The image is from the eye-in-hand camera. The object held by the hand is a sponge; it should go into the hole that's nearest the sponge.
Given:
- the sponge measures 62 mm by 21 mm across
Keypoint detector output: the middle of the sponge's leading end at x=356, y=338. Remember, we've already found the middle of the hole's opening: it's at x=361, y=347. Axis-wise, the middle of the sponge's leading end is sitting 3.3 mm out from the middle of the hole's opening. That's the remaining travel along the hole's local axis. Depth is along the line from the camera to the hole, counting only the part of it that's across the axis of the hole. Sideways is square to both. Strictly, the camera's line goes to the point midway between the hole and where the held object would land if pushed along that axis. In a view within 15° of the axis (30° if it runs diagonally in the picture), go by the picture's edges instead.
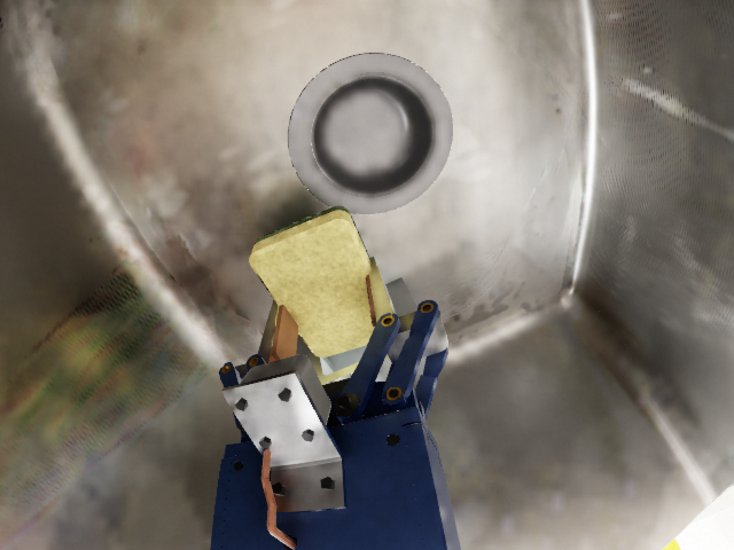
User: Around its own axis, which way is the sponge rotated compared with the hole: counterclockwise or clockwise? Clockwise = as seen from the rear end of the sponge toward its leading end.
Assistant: clockwise
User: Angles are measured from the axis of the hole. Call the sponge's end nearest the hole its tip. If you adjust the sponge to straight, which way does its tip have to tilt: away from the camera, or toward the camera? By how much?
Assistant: Away from the camera, 4 degrees
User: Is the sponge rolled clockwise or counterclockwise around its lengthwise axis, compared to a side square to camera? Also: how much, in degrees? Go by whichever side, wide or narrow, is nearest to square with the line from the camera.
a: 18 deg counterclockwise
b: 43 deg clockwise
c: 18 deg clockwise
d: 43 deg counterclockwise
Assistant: c
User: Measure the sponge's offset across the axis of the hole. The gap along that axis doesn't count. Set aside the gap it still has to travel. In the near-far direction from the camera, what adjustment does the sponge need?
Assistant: Move it nearer the camera.
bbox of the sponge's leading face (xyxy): [321, 317, 396, 360]
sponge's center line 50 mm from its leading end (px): x=327, y=288
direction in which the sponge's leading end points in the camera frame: [0.34, 0.74, 0.57]
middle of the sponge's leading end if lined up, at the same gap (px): x=359, y=344
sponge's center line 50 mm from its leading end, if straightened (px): x=328, y=292
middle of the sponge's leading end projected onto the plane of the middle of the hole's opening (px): x=358, y=341
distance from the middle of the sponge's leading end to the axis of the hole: 6.2 mm
